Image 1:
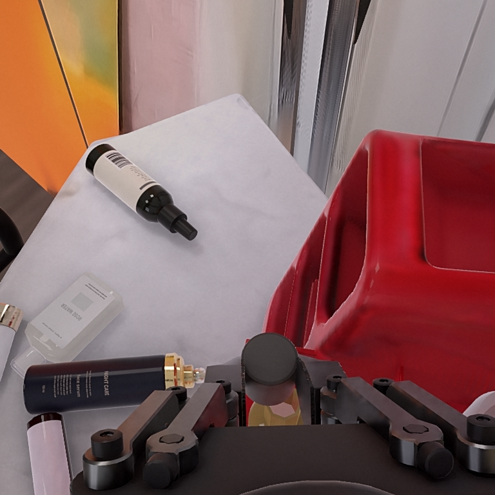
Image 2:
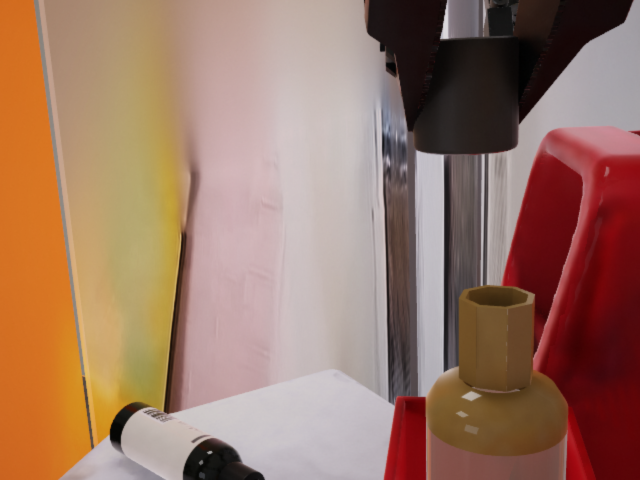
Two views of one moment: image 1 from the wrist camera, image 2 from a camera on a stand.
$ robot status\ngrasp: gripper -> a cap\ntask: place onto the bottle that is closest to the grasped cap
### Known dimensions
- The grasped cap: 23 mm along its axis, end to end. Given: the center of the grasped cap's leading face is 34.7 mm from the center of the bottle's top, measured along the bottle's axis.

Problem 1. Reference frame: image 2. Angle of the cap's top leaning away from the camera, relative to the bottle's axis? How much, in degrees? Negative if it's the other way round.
0
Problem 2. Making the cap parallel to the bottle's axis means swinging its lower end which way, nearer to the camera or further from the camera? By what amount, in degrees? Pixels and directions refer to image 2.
0°
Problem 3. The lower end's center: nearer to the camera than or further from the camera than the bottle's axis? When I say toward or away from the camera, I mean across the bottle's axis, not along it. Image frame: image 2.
nearer
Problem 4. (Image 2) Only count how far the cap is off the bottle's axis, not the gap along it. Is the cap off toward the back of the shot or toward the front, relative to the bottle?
Toward the front
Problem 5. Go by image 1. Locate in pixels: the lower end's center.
(268, 380)
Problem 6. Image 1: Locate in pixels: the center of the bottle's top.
(283, 402)
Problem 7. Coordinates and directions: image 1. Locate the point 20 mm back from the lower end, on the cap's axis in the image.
(269, 360)
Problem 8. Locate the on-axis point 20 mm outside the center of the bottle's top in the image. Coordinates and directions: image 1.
(285, 386)
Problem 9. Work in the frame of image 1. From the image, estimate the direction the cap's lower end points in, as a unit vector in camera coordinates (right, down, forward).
[0.01, 0.58, 0.82]
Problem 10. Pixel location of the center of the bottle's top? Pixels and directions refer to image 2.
(496, 296)
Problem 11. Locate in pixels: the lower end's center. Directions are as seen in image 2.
(465, 149)
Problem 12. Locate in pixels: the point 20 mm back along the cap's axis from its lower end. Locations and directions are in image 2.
(465, 53)
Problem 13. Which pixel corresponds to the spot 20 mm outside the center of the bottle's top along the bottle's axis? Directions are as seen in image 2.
(497, 211)
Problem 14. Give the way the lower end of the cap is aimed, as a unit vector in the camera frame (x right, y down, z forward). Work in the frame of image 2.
[0.05, 0.97, 0.24]
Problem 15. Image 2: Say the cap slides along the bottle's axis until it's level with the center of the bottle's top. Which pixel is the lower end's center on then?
(465, 302)
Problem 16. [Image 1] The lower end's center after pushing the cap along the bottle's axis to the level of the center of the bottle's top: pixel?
(266, 409)
